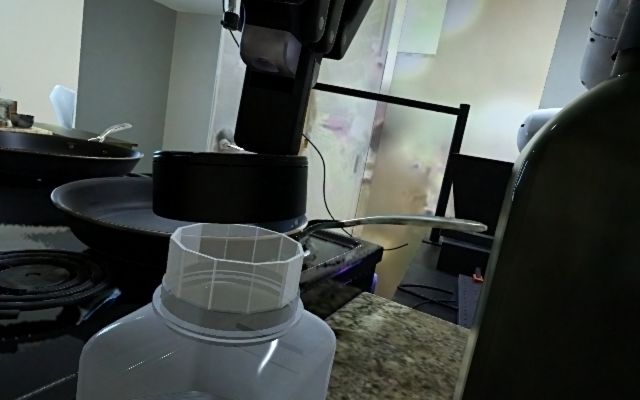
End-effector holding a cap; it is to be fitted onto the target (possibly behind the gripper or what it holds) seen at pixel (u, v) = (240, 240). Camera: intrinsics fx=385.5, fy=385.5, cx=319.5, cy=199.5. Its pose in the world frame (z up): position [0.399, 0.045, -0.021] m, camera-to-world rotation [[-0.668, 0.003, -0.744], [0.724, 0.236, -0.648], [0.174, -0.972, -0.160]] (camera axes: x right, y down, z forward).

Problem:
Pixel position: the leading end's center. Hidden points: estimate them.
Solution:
(232, 211)

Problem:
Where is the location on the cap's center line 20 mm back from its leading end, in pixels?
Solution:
(233, 157)

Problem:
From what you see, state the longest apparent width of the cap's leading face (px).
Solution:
153 px

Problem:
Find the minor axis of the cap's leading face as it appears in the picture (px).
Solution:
23 px

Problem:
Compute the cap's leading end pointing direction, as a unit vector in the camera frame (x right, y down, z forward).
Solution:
[-0.04, 0.99, 0.12]

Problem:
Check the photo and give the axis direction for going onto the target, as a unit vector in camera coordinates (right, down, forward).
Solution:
[-0.17, 0.97, 0.16]

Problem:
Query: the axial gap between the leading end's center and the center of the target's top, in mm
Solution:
10.3 mm

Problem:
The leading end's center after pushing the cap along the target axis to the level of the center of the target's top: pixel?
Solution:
(228, 237)

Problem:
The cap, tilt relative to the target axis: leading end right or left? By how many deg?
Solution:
Right, 7.1 degrees

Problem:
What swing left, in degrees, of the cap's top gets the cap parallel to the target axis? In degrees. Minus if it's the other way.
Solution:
-7.1

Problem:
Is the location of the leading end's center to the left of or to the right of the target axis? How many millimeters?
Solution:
Left, 4.3 mm

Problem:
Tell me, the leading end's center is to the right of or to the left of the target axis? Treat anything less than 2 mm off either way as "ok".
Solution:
Left

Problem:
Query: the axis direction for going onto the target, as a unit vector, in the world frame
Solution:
[0.00, 0.00, -1.00]

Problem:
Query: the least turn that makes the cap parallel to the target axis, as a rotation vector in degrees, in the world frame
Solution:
[-7, -3, 0]

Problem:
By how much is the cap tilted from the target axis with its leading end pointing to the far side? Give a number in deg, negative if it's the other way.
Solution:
-4.0

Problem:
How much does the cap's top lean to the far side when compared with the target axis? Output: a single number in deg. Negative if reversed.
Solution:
4.0

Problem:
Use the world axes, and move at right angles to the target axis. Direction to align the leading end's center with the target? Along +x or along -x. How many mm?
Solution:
-x, 2.0 mm
